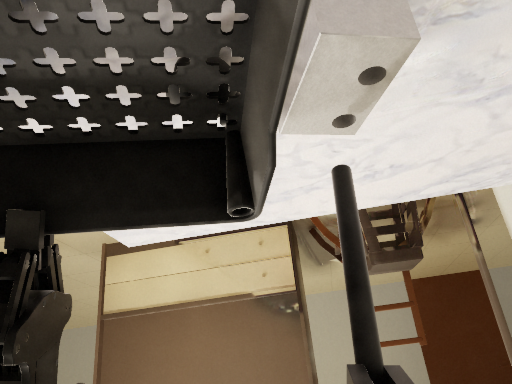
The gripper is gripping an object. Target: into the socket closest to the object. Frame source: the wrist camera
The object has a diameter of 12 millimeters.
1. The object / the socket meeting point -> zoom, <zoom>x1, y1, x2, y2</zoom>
<zoom>230, 60, 430, 260</zoom>
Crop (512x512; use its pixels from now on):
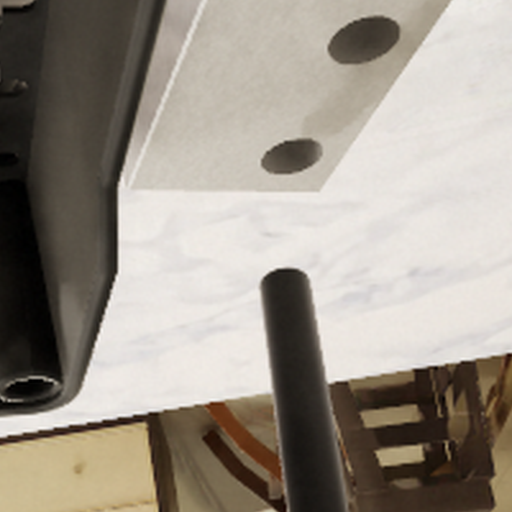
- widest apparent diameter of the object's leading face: 53 px
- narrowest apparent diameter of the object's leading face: 32 px
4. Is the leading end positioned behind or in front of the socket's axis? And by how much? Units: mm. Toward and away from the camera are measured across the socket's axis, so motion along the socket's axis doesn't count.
in front, 3.6 mm
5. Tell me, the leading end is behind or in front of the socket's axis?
in front
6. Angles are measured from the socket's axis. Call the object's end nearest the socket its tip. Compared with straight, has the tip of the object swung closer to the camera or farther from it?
farther
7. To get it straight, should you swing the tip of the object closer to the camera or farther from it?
closer
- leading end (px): [284, 282]
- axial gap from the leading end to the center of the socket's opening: 35.5 mm
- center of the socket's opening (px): [292, 157]
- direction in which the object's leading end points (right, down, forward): [0.01, -0.80, 0.60]
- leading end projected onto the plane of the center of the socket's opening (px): [257, 158]
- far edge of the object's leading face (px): [287, 298]
